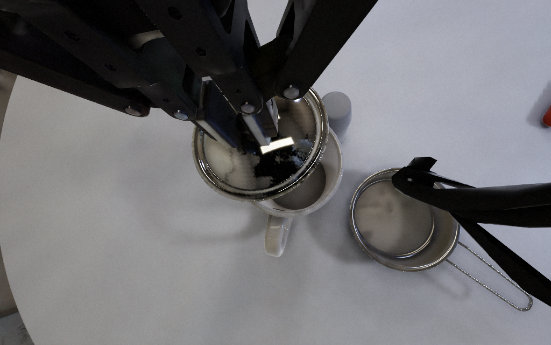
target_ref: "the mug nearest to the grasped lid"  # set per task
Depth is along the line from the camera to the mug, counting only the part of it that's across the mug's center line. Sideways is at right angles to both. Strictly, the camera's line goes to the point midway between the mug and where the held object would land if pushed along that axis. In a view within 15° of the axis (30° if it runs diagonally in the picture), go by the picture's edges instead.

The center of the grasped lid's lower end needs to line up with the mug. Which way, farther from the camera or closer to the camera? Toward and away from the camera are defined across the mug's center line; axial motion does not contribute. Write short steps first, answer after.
Leading end at [256, 132], mug at [287, 161]
Gap along the axis ≈ 15.1 mm
Pushed straight on, it lands at [261, 139]
Its miss has a component of 31.6 px farther from the camera
Scale that way ≈ 1.25 px/mm
Offset = 31.6 / 1.25 = 25.3 mm
Answer: Closer
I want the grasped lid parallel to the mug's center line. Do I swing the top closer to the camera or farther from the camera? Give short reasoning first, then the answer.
If it were straight, the grasped lid would be seen about 26° from end-on
It's seen about 32° from end-on
Its top leans 32 - 26 = 6° farther from the camera, so its leading end points closer to the camera
Answer: Closer
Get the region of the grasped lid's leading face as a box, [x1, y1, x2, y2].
[202, 80, 318, 192]
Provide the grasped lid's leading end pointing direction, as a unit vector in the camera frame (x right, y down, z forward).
[0.22, 0.25, 0.94]
